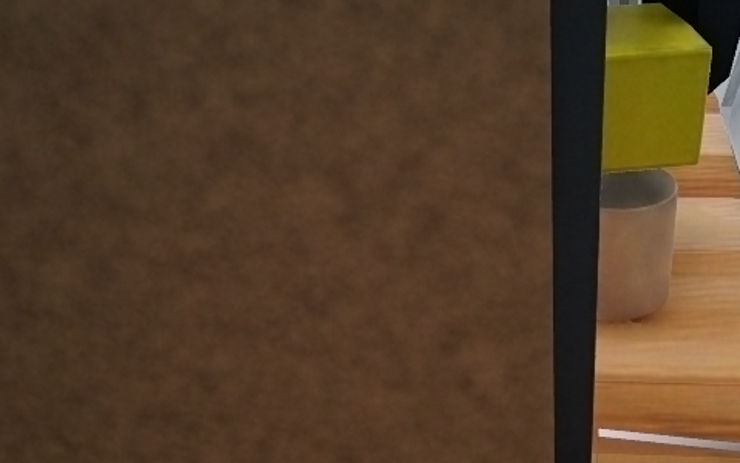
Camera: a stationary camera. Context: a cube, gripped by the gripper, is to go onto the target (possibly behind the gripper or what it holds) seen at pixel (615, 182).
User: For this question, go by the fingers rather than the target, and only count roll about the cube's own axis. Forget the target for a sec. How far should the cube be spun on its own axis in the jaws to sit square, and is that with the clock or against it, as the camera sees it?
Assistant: 8 degrees against the clock
